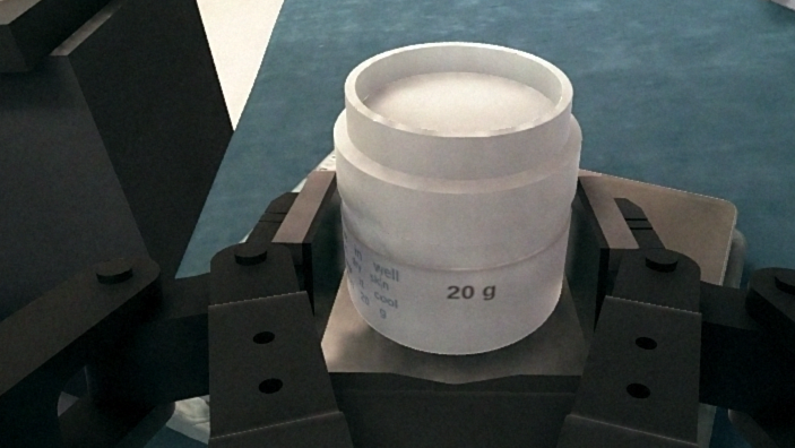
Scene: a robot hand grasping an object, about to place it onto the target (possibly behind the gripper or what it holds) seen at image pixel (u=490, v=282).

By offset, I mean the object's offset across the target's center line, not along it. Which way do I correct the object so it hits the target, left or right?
right
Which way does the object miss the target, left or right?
left
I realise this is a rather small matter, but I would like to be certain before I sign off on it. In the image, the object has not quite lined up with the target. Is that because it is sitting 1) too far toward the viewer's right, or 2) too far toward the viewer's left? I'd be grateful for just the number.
2
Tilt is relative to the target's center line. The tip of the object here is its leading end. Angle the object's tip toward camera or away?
away
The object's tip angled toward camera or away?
toward
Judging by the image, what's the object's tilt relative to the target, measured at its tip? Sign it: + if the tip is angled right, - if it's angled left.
-5°
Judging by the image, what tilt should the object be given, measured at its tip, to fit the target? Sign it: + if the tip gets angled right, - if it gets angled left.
5°
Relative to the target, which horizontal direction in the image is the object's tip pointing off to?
Left
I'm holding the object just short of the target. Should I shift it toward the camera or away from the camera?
I should shift it away from the camera.
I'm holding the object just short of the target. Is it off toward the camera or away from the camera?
It's off toward the camera.
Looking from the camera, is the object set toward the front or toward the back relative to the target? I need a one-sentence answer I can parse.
It is set toward the front.
